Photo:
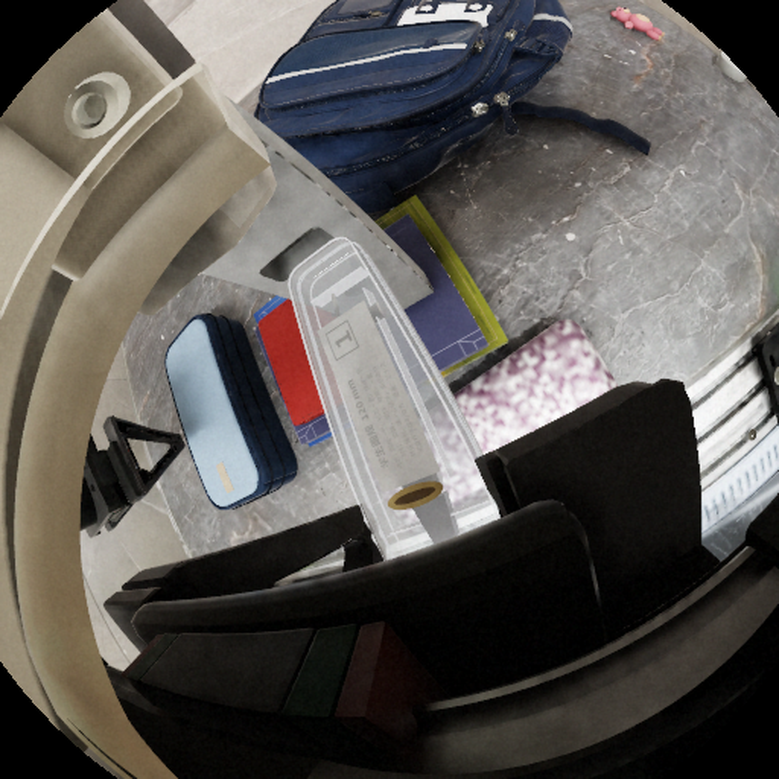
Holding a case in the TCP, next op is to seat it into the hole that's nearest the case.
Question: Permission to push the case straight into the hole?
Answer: Not yet. Swing the case's rear end 3° further from the camera, pivoting on its leading end. Shift the case 9.3 mm to the left and 8.1 mm further from the camera. Then guide it straight in.

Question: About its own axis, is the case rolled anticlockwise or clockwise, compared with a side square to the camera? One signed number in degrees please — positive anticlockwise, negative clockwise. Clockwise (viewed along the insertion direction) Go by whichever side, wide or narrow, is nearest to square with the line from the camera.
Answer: 22

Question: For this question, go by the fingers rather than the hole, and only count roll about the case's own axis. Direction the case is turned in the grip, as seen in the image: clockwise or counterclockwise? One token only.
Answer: counterclockwise

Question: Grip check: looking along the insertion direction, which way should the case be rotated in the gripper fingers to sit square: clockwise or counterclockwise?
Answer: Clockwise

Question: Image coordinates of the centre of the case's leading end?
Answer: (323, 258)

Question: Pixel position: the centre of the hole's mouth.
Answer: (297, 256)

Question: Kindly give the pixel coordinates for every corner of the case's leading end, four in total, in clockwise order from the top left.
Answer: (286, 271), (339, 230), (359, 246), (309, 282)

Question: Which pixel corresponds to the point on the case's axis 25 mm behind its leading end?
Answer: (345, 309)

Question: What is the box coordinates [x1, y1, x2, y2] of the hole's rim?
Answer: [256, 224, 339, 283]

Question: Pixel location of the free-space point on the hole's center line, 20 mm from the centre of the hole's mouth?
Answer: (312, 293)

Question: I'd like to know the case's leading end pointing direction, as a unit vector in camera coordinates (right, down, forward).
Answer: [-0.40, -0.90, 0.18]

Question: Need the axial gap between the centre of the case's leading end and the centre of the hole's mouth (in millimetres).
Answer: 11.8 mm

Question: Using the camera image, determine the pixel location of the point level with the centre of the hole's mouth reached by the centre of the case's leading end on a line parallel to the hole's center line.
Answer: (313, 236)
